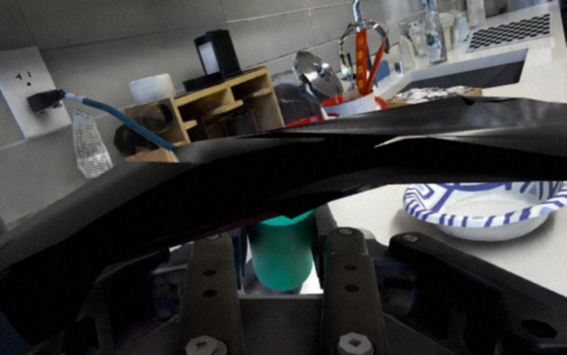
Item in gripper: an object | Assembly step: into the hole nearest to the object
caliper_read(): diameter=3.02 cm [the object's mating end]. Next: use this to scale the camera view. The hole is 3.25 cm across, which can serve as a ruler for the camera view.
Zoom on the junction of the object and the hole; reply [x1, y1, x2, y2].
[210, 200, 360, 350]
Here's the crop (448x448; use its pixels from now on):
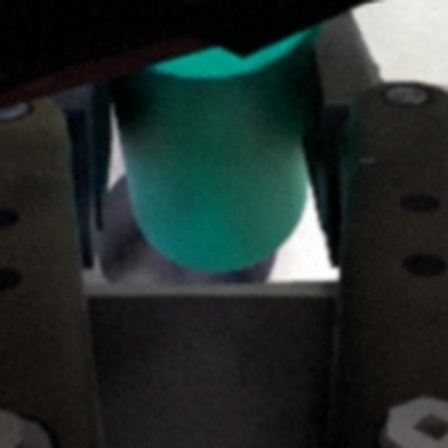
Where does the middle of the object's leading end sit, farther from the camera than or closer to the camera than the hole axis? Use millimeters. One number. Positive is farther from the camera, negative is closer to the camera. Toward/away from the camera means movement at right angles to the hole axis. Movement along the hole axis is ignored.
2.8
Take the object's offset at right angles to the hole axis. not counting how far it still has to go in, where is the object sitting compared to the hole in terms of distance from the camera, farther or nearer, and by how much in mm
farther, 2.8 mm
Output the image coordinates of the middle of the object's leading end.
(219, 188)
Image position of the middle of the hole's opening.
(187, 233)
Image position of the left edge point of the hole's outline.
(96, 218)
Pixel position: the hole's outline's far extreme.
(200, 151)
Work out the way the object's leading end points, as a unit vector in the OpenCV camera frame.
[0.03, 0.62, 0.78]
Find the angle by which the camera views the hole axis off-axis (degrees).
23
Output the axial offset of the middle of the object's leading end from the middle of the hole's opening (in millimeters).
14.2
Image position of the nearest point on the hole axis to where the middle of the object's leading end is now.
(191, 199)
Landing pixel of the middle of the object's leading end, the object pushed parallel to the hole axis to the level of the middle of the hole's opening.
(213, 222)
